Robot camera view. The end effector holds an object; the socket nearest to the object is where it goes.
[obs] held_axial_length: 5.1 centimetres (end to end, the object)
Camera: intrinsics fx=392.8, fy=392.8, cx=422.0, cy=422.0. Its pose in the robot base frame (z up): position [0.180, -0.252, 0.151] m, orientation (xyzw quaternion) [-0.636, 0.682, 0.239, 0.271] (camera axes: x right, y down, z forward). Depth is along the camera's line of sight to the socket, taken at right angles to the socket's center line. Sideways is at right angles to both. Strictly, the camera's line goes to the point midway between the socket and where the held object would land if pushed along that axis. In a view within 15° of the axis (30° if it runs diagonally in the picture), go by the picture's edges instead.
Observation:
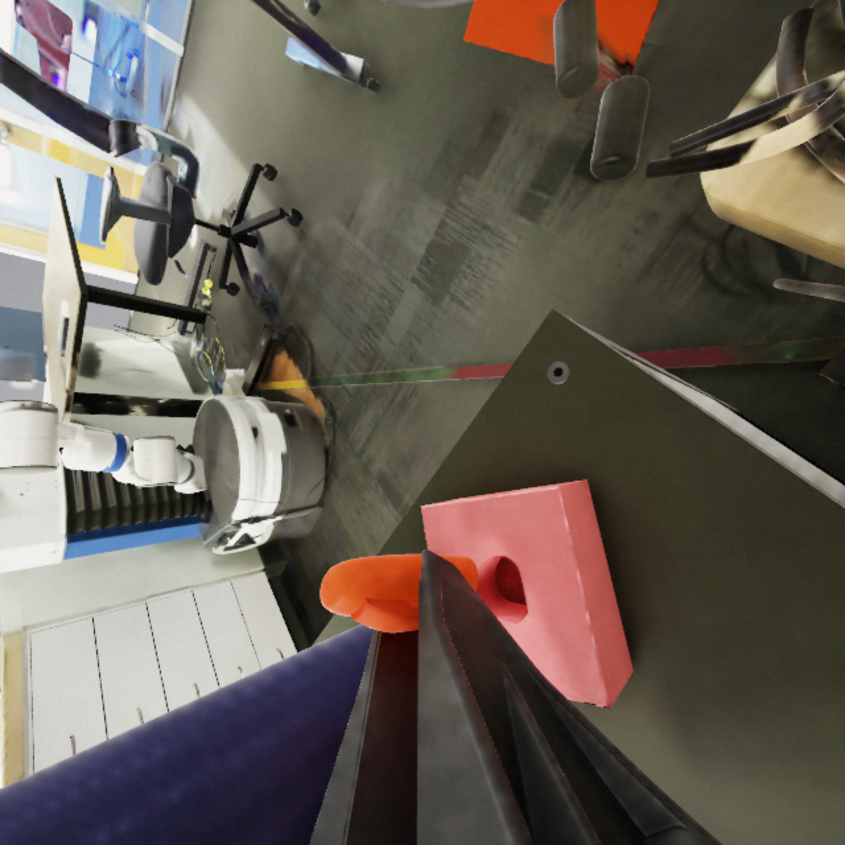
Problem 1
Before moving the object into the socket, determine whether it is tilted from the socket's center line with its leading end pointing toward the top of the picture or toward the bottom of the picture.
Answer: Down
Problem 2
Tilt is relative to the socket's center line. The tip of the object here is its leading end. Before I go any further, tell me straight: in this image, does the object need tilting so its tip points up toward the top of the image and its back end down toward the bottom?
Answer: Yes
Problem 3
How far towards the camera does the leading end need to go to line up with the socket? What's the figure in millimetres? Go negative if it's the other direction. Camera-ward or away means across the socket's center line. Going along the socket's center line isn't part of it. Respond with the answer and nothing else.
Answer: 4
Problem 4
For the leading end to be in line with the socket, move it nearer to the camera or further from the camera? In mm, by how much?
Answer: Nearer, 4 mm
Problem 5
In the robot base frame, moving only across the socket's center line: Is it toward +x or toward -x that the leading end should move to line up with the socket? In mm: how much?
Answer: -x, 3 mm
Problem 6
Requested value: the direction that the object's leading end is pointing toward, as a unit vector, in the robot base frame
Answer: [-0.25, -0.07, -0.96]
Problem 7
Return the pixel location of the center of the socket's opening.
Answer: (498, 588)
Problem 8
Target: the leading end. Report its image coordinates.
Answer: (457, 588)
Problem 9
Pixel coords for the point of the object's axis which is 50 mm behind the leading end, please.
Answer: (333, 589)
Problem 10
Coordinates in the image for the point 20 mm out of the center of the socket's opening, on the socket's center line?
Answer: (465, 606)
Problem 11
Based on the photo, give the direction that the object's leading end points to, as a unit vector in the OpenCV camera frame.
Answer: [0.71, 0.27, 0.65]
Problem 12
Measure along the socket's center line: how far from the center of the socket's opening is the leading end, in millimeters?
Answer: 15 mm
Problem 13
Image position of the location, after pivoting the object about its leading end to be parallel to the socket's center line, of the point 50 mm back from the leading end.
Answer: (336, 646)
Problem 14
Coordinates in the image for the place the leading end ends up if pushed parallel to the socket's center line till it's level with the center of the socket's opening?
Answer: (482, 576)
